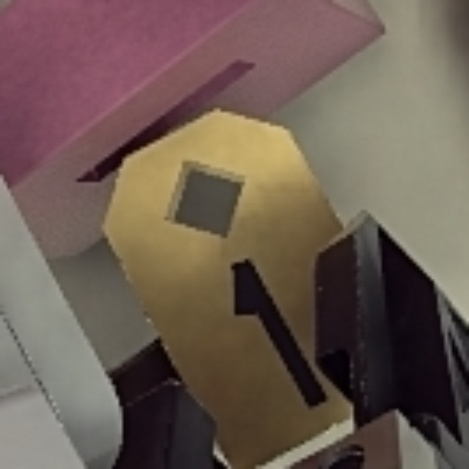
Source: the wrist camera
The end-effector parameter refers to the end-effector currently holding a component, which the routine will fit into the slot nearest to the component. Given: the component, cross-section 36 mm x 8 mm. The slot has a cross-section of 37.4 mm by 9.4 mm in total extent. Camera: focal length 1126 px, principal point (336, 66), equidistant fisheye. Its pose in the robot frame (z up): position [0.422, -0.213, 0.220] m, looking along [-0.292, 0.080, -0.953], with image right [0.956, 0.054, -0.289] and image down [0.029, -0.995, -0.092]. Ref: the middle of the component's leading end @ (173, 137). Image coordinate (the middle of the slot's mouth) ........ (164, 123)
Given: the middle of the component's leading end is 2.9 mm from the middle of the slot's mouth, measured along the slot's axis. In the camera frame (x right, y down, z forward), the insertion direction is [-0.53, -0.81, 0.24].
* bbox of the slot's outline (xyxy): [74, 59, 257, 182]
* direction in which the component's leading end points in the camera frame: [-0.49, -0.84, 0.25]
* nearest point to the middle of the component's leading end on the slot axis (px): (172, 137)
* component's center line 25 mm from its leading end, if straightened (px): (247, 259)
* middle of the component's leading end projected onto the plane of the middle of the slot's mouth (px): (165, 124)
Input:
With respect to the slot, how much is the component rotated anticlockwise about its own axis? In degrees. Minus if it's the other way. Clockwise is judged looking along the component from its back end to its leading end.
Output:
-20
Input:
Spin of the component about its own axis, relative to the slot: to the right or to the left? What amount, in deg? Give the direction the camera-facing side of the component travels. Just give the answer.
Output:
20° right
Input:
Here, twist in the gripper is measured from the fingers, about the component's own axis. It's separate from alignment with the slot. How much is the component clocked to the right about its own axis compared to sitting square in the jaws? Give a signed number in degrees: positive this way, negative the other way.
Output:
20
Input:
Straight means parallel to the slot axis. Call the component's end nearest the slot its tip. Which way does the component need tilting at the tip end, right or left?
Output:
Left
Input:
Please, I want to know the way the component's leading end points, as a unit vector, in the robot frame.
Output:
[-0.57, 0.82, -0.02]
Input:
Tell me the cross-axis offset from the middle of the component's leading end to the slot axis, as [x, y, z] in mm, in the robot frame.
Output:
[0.0, 0.0, 0.2]
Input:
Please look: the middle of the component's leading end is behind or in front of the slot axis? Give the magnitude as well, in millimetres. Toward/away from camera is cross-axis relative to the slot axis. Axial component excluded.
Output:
Unclear from this view: somewhere between 8 mm in front and 2 mm behind. A closer look or another angle would help.
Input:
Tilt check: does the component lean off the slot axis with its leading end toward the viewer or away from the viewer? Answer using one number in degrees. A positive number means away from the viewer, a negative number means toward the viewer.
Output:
0
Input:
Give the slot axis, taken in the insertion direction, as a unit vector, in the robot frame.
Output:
[-0.60, 0.80, 0.00]
